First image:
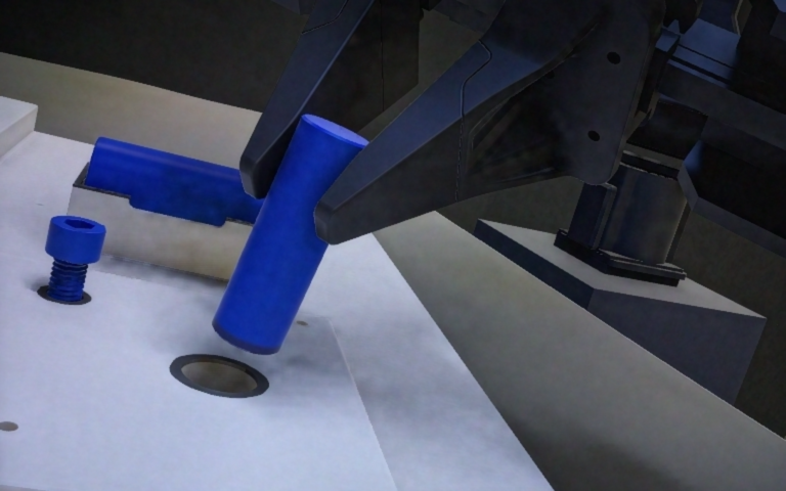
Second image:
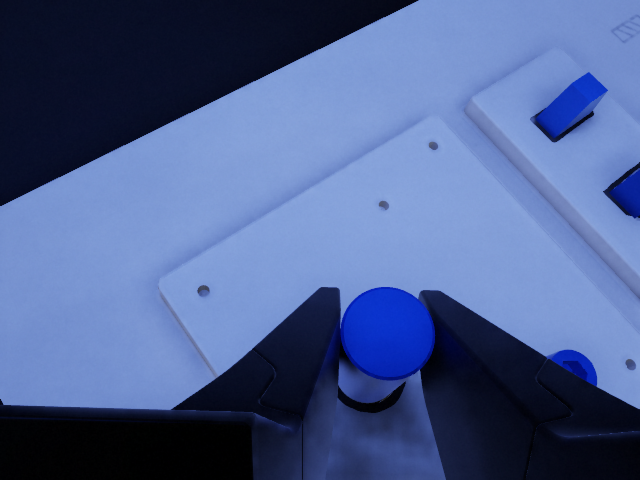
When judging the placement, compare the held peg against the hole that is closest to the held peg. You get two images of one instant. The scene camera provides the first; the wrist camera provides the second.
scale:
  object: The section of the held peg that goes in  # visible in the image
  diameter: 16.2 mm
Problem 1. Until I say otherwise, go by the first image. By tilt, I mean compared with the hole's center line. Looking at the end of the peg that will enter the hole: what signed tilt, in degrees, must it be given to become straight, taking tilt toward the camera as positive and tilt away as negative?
2°
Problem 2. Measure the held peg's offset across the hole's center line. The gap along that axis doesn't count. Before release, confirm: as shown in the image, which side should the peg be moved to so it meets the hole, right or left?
Left
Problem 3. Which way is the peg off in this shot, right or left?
It's off to the right.
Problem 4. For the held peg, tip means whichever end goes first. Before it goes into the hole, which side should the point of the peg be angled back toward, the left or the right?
It should be angled back toward the right.
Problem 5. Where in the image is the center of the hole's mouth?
(220, 375)
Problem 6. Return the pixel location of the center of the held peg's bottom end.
(245, 336)
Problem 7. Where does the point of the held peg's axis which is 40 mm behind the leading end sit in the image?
(319, 173)
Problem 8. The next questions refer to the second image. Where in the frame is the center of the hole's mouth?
(367, 371)
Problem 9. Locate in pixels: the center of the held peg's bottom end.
(366, 370)
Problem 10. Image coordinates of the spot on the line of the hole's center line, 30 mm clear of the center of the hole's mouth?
(398, 348)
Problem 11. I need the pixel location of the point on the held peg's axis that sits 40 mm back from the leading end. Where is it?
(381, 341)
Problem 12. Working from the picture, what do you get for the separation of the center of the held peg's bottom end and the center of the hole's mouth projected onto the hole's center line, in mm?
10.2 mm
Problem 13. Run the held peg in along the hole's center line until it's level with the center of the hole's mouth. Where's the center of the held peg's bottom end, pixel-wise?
(357, 377)
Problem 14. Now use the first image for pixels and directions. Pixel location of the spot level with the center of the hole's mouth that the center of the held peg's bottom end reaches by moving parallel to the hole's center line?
(234, 378)
